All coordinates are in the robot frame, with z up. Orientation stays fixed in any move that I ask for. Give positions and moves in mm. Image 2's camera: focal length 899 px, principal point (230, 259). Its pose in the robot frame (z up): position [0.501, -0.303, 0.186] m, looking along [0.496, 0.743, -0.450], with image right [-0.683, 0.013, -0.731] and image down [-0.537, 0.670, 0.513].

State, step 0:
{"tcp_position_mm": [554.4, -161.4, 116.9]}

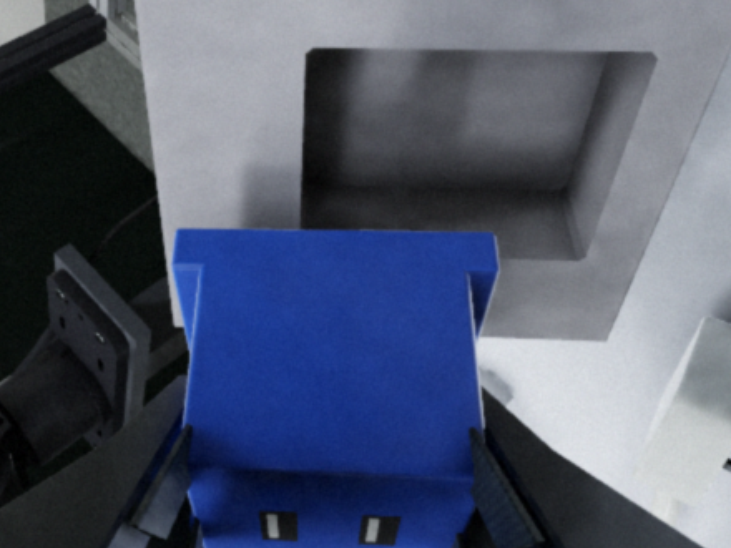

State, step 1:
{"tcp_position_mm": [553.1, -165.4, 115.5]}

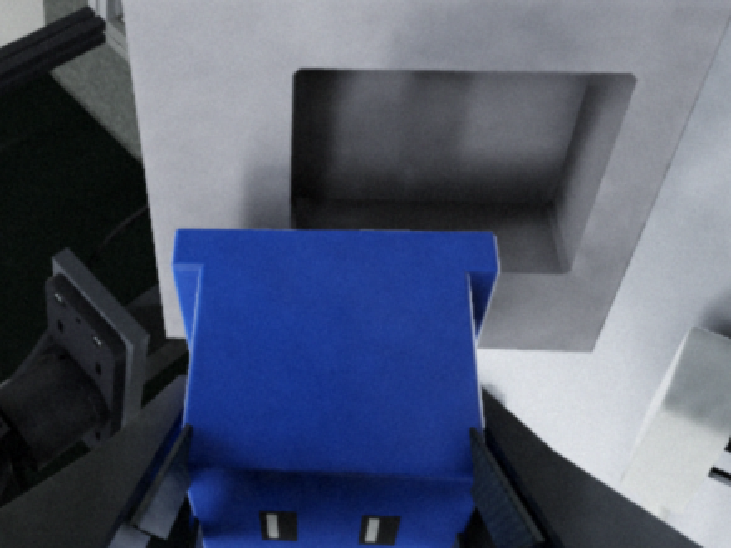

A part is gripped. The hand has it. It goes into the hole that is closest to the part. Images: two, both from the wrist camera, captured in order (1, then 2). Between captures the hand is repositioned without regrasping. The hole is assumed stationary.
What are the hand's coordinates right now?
[553.1, -165.4, 115.5]

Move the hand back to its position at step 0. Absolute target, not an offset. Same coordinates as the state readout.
[554.4, -161.4, 116.9]

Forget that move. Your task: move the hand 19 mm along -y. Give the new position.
[553.1, -184.4, 115.5]
